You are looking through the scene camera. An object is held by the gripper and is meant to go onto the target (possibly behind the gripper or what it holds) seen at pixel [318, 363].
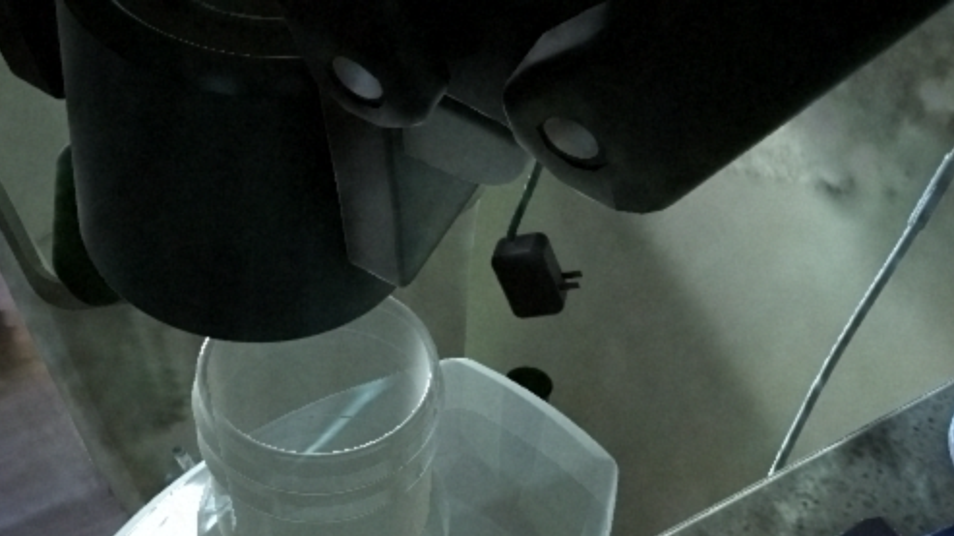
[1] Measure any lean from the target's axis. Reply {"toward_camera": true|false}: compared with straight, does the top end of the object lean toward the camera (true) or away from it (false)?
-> {"toward_camera": true}

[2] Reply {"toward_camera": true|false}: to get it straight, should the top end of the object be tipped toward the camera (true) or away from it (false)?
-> {"toward_camera": false}

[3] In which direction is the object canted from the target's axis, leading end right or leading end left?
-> Left

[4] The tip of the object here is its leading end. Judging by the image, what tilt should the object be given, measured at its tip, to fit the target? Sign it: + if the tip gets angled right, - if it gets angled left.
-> 5°
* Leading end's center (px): (254, 212)
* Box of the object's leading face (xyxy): [78, 97, 420, 345]
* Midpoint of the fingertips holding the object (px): (260, 125)
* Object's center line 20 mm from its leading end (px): (257, 91)
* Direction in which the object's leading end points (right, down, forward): [-0.16, 0.60, 0.79]

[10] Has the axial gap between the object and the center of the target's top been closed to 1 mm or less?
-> No
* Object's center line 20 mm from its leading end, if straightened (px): (242, 81)
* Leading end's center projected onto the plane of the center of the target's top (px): (269, 376)
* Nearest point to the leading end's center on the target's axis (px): (310, 200)
